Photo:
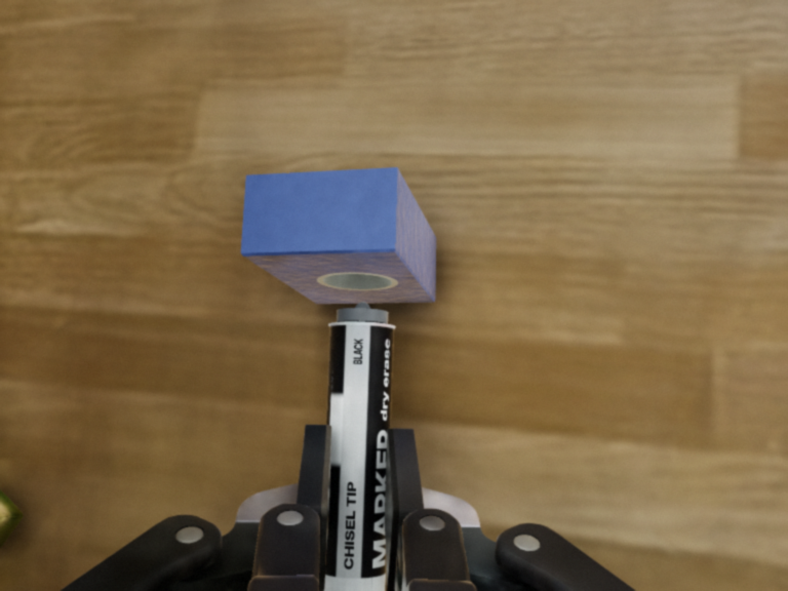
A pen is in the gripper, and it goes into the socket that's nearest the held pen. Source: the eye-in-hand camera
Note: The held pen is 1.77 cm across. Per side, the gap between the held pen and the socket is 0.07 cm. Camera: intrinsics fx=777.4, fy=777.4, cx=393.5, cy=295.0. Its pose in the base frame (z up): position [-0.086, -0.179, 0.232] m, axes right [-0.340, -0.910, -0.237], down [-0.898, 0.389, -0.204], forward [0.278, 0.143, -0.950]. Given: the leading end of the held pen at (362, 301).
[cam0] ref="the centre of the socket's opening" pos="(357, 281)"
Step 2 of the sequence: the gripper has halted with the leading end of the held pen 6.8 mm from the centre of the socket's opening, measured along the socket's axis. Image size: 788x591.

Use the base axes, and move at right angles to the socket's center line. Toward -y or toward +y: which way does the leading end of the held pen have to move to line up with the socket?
+y

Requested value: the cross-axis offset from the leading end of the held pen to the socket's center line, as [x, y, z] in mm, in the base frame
[1.3, 3.1, -5.6]

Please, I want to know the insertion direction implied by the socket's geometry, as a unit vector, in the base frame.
[0.93, -0.37, 0.00]

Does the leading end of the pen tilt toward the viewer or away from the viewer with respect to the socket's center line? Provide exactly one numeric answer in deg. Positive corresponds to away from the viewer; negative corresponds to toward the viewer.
-4

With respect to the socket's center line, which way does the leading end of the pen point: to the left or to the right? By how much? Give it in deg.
0°

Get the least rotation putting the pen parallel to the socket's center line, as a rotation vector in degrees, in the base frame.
[1, 3, 1]

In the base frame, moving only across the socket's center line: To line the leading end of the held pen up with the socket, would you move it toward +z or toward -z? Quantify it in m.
-z, 0.0056 m

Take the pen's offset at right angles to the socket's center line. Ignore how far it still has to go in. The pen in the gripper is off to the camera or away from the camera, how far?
To the camera, 6.3 mm.

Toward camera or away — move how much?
6.3 mm away from the camera.
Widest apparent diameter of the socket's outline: 69 px
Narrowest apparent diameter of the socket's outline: 15 px
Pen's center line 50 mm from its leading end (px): (355, 494)
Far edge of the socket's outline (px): (357, 289)
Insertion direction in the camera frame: [0.03, -0.98, 0.20]
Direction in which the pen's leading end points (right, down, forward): [0.03, -0.99, 0.14]
